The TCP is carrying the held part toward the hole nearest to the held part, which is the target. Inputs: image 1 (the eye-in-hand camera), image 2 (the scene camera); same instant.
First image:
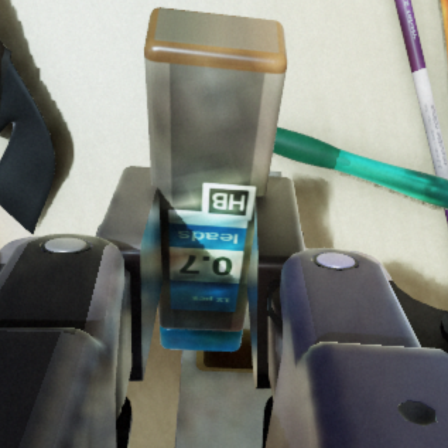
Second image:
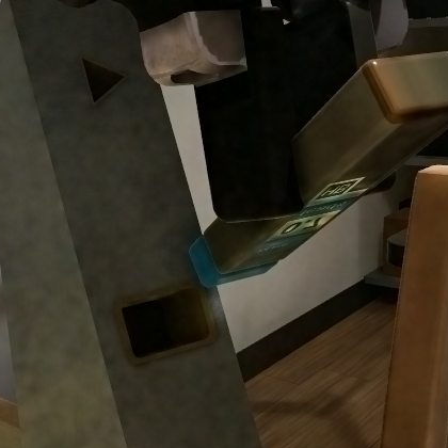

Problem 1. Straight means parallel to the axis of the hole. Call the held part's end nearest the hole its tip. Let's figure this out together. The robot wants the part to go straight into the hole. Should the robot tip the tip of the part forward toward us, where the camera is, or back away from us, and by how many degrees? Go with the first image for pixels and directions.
Forward toward us, 11.5 degrees.
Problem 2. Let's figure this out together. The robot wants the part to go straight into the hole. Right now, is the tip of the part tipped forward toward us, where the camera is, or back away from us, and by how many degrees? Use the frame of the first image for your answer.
Back away from us, 11.5 degrees.
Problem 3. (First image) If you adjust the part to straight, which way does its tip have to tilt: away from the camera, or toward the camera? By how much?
Toward the camera, 11.5 degrees
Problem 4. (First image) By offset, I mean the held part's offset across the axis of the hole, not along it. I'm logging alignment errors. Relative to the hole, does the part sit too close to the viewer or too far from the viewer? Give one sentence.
It sits too close to the viewer.
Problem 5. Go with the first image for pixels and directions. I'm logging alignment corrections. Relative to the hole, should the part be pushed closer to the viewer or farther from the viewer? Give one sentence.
It should be pushed farther from the viewer.
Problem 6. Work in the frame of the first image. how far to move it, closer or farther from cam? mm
farther, 10 mm
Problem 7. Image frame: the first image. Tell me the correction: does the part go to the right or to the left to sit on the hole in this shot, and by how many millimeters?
To the right, 11 millimeters
